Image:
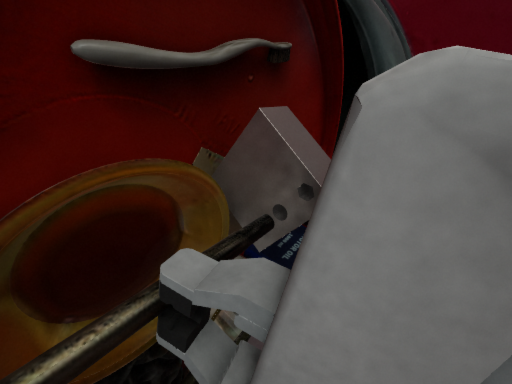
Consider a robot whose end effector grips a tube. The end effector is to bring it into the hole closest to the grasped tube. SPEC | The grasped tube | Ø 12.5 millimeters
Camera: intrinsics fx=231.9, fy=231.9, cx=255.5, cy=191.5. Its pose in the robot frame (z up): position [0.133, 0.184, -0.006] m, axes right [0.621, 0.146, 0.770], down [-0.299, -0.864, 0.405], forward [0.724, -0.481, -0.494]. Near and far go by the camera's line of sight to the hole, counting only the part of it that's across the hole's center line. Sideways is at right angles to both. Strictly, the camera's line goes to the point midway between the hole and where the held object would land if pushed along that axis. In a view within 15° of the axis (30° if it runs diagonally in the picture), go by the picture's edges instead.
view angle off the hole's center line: 41 deg
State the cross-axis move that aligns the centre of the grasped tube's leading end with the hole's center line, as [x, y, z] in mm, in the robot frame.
[0.0, -2.8, -2.9]
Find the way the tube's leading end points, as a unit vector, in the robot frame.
[1.00, 0.03, 0.01]
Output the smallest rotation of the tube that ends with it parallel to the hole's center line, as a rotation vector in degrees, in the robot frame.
[0, 0, -1]
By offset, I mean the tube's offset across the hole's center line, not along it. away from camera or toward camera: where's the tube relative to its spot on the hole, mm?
toward camera, 4 mm
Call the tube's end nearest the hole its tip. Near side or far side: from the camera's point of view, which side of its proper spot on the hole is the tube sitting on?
Near side
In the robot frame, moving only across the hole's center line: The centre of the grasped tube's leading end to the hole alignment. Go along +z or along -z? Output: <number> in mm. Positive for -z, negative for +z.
3
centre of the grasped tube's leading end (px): (268, 221)
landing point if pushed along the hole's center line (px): (283, 211)
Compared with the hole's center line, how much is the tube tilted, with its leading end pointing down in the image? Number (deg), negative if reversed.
-1
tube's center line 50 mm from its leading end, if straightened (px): (212, 258)
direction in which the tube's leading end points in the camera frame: [0.63, -0.32, 0.71]
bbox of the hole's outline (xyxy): [272, 204, 287, 220]
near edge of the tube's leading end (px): (273, 218)
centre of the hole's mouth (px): (279, 212)
